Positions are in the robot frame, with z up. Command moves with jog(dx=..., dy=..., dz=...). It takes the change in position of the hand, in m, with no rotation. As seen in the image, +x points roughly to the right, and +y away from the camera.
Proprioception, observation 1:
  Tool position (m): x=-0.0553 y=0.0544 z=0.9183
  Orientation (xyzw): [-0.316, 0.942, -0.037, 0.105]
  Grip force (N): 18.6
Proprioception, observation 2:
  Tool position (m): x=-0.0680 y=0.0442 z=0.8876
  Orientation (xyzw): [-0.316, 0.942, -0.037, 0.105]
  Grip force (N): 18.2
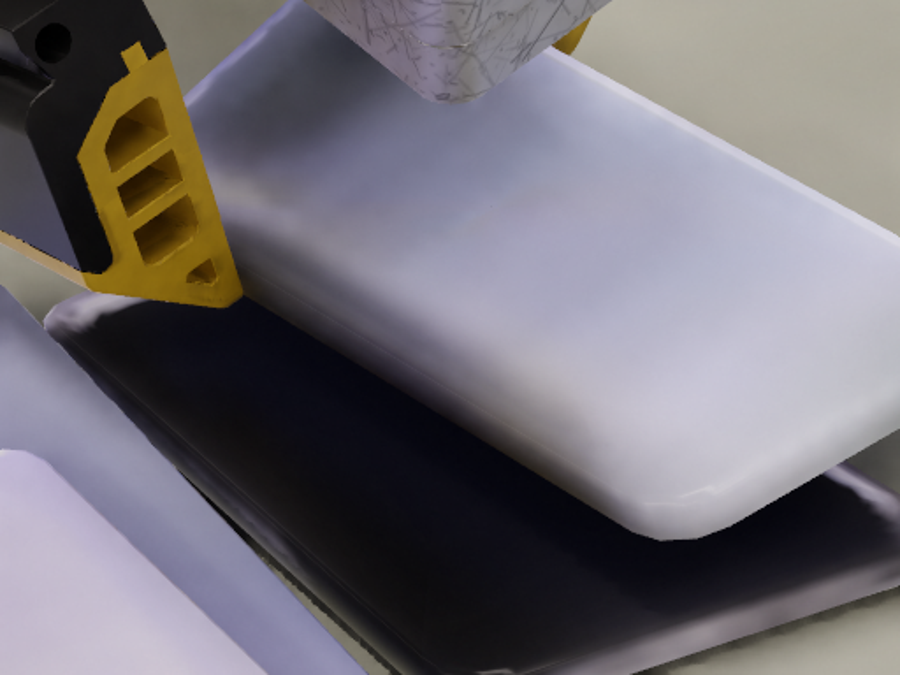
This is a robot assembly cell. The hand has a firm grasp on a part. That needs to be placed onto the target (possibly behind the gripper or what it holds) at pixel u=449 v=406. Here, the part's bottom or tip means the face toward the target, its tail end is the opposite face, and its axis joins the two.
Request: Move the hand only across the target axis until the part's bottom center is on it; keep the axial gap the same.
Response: jog(dx=-0.0097, dy=-0.0142, dz=0.0000)
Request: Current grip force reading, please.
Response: 18.2 N
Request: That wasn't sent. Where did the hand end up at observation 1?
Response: x=-0.0553 y=0.0544 z=0.9183
